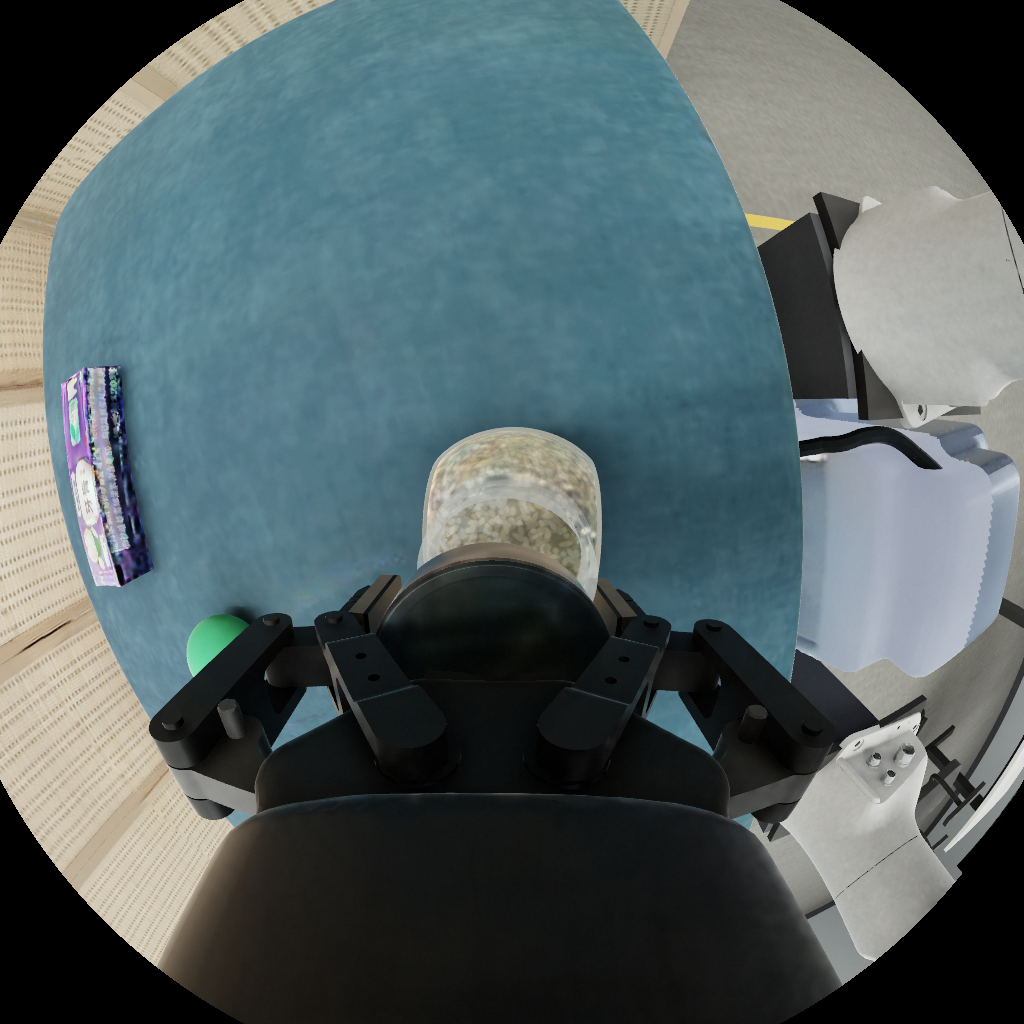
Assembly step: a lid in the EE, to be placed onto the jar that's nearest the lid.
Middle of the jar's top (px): (506, 579)
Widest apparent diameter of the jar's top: 182 px
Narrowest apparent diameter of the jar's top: 166 px
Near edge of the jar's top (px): (520, 488)
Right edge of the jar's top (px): (596, 592)
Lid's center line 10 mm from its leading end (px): (492, 661)
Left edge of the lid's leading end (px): (387, 630)
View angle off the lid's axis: 26 degrees
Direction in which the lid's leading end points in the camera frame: [-0.05, -0.12, 0.99]
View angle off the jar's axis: 23 degrees
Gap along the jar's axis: 17.0 mm
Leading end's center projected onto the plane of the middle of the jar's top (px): (496, 619)
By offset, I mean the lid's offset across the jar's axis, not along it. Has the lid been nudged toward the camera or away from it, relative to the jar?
Away from it
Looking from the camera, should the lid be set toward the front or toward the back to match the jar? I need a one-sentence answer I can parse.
It should be set toward the front.
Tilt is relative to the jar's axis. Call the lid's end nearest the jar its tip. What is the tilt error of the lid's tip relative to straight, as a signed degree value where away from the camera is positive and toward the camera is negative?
+7°
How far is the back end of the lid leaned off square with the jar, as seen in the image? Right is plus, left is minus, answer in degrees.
4°
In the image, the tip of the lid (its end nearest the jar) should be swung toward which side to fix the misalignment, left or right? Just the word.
right
